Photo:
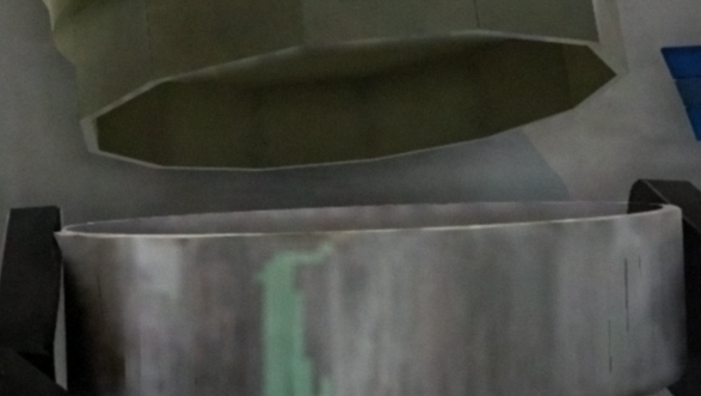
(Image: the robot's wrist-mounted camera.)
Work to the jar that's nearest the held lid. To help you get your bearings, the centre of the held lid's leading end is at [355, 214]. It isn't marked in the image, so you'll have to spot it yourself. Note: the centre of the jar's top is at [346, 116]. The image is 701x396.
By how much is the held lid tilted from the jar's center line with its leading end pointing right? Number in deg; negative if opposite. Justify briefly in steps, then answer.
Leading end at [355, 214]
10 mm back along its center line: [359, 296]
If it were straight, that would be at [365, 296]
The difference has a component of 6.3 px left
At about 8.22 px/mm, that's 6.3 / 8.22 = 0.8 mm
Its rear end leans asin(0.8 / 10) = 5° that way, so its leading end points right
=> 5
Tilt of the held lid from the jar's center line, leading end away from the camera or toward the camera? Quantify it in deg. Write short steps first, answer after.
Leading end at [355, 214]
10 mm back along its center line: [359, 296]
If it were straight, that would be at [365, 296]
The difference has a component of 1.0 px away from the camera
At about 0.57 px/mm, that's 1.0 / 0.57 = 1.8 mm
Its rear end leans asin(1.8 / 10) = 10° that way, so its leading end points toward the camera
=> toward, 10°
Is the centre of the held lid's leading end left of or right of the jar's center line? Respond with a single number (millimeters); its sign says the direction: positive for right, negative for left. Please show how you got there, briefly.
Leading end at [355, 214], jar at [346, 116]
Gap along the axis ≈ 12.6 mm
Pushed straight on, it lands at [343, 116]
Its miss has a component of 3.4 px left
Scale that way ≈ 7.98 px/mm
Offset = 3.4 / 7.98 = 0.4 mm
=> -0.4
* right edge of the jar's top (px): [622, 82]
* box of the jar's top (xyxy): [80, 37, 625, 170]
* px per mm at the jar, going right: 8.0
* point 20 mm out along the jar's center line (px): [366, 275]
